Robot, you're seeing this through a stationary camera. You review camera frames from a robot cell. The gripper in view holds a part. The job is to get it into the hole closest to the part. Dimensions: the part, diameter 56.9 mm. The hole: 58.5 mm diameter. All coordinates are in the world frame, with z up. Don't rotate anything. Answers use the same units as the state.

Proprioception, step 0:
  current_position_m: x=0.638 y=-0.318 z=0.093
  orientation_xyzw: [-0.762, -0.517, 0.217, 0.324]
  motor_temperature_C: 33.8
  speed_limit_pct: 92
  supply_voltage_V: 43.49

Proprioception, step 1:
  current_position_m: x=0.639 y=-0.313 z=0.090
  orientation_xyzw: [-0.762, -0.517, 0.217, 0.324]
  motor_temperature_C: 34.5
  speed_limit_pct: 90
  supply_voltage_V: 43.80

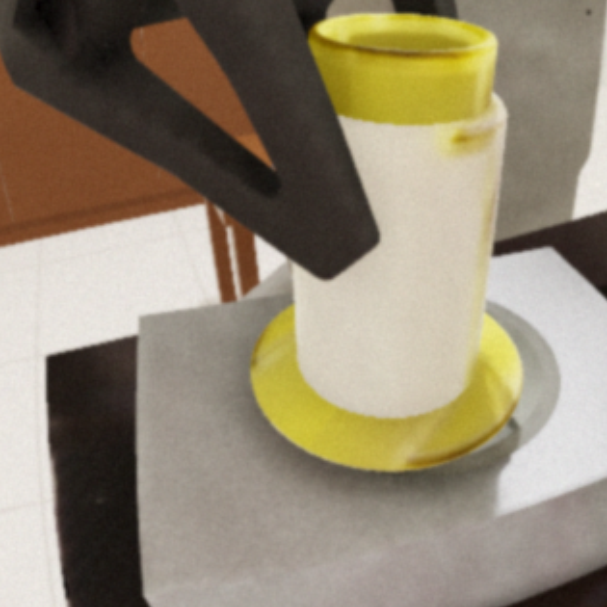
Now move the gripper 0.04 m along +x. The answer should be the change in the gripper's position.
x=0.040 y=0.000 z=0.000
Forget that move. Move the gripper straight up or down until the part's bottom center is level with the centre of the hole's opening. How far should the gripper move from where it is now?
x=0.000 y=0.000 z=-0.010
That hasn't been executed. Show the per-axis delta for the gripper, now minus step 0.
x=0.001 y=0.005 z=-0.003
